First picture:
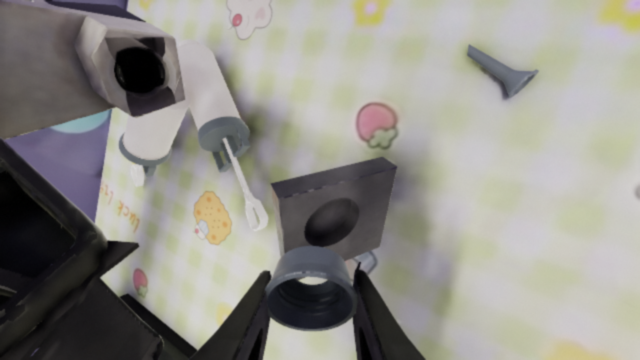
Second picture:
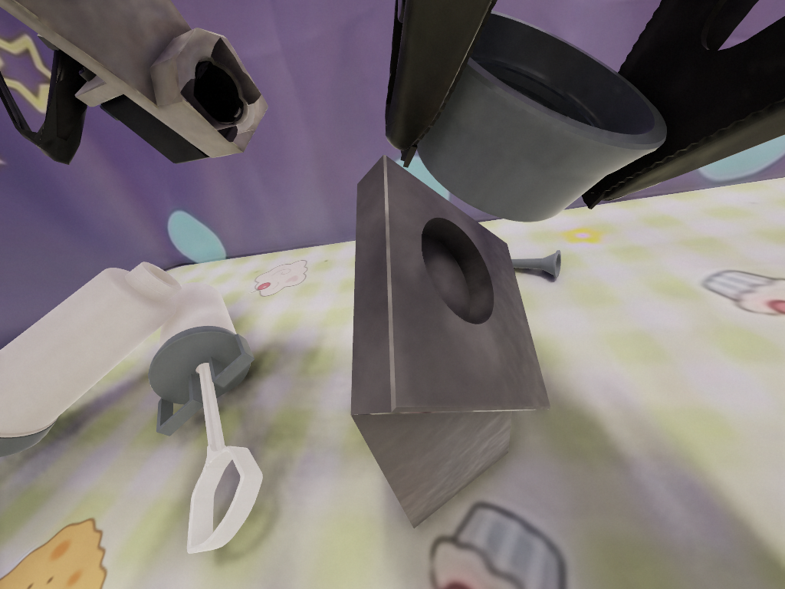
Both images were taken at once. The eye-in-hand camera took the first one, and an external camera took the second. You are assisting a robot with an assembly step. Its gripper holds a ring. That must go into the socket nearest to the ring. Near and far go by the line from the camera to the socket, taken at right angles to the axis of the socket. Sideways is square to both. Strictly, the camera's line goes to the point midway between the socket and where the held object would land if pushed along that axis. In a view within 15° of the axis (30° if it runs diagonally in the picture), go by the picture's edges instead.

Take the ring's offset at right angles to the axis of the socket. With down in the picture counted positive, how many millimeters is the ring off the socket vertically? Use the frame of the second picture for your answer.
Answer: -17 mm
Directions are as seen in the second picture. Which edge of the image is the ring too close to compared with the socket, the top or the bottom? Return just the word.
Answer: top
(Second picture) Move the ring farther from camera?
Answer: Yes
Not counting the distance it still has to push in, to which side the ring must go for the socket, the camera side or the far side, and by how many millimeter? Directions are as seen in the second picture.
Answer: To the far side, 16 mm.
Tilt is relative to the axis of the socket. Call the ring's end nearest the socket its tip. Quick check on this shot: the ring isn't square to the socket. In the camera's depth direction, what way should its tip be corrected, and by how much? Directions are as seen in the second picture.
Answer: Toward the camera, 18°
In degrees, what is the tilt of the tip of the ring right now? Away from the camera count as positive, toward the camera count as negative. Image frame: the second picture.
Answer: +18°
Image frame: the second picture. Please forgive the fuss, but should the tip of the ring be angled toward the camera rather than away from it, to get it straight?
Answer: Yes
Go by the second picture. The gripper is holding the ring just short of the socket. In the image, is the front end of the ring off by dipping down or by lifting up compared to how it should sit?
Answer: down
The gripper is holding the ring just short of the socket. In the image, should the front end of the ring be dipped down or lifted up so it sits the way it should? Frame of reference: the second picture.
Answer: up
